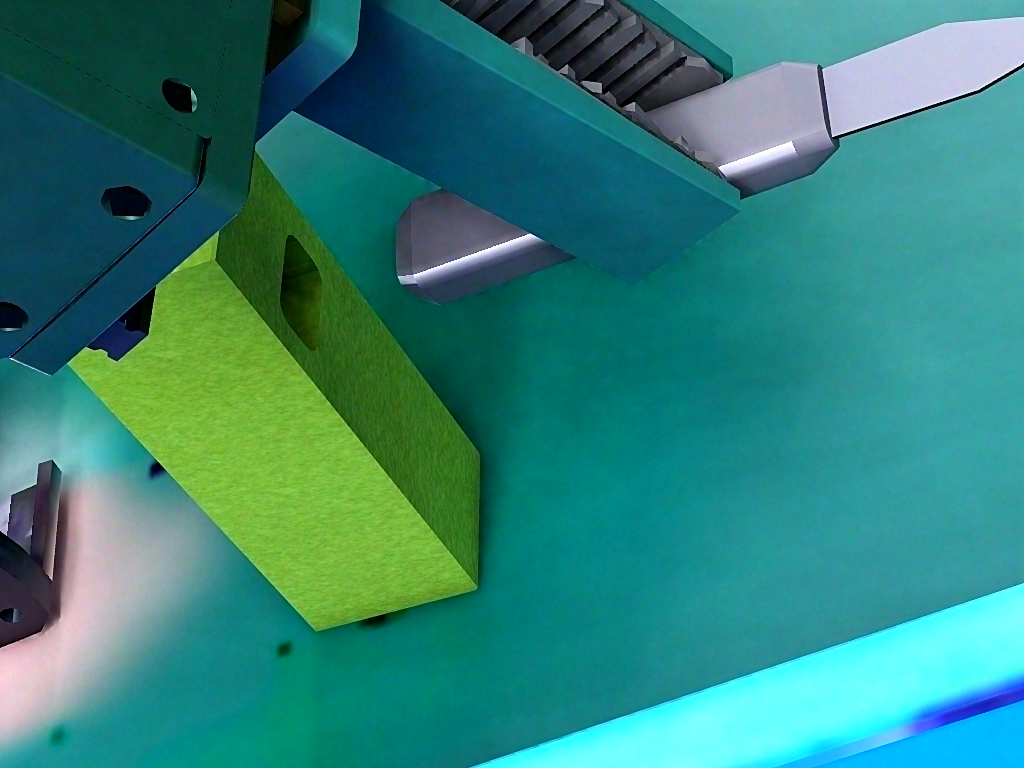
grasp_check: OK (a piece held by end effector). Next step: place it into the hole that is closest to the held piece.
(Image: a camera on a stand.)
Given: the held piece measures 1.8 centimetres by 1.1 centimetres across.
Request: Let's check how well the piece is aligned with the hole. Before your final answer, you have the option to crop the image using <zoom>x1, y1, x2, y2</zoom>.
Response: <zoom>200, 40, 620, 460</zoom>
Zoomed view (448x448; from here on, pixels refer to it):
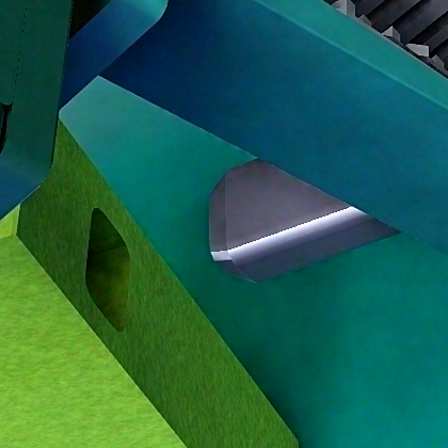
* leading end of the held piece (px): (222, 233)
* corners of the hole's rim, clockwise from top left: (93, 198), (131, 250), (123, 340), (83, 290)
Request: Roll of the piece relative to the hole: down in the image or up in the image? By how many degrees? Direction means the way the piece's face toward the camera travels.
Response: down, 10 deg
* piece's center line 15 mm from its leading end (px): (304, 203)
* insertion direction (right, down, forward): [-0.91, 0.27, 0.32]
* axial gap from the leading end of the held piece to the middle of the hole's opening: 22 mm
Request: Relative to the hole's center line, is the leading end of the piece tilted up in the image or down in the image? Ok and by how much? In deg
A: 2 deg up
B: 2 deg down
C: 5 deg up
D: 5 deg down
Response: B
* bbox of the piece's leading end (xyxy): [206, 186, 238, 281]
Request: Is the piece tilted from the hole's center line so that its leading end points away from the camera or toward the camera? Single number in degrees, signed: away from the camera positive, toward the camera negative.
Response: 6
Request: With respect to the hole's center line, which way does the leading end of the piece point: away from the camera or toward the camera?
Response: away
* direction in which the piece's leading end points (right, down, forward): [-0.87, 0.28, 0.41]
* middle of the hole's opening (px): (108, 269)
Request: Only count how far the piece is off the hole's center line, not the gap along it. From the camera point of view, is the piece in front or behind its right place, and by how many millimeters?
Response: In front, 4 mm
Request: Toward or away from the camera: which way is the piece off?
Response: Toward the camera
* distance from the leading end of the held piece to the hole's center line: 4 mm
